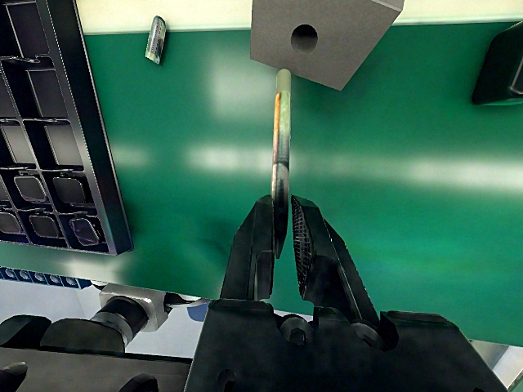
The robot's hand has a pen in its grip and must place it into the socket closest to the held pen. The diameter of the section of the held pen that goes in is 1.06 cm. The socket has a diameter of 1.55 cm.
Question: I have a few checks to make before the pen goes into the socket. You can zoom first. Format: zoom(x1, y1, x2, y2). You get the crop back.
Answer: zoom(220, 0, 370, 150)
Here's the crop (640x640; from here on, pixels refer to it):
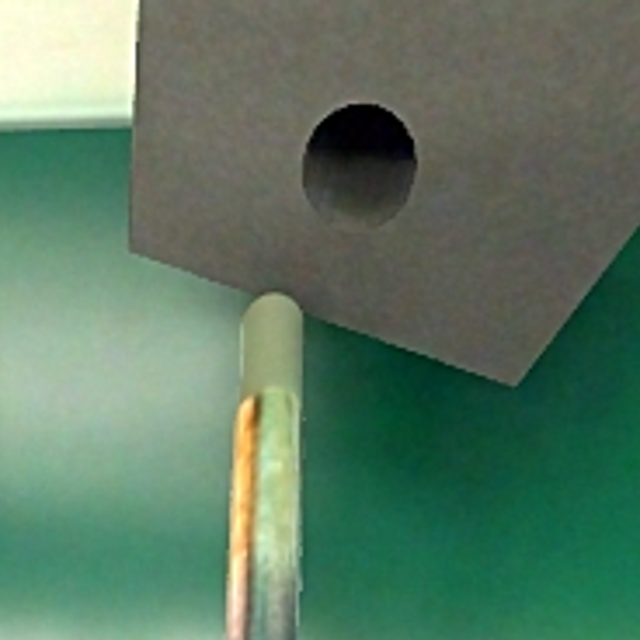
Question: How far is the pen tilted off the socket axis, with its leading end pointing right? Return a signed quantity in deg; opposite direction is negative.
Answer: -12.6
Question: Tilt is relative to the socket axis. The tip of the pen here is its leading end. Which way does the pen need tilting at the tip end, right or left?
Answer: Right
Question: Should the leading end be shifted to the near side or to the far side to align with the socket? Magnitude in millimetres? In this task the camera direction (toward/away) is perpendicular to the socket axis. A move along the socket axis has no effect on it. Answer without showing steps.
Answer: 18.0 mm to the near side
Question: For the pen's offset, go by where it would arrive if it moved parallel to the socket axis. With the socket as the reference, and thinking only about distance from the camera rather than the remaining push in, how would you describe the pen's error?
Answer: Further from the camera than the target
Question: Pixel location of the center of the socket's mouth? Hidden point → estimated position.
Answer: (357, 172)
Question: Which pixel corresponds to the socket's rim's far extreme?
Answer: (339, 230)
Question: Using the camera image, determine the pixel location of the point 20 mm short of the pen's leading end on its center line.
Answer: (268, 430)
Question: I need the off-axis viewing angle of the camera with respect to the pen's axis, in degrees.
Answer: 45.0
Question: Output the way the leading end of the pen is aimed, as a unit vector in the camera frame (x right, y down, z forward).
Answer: [0.05, -0.99, 0.15]
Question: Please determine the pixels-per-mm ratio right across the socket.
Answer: 7.4
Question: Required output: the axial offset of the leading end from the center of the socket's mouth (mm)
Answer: 7.0
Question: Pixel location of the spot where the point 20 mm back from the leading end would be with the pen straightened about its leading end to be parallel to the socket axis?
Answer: (241, 424)
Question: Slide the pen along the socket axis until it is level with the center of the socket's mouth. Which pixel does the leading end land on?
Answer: (283, 280)
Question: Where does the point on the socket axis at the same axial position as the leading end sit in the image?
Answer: (345, 214)
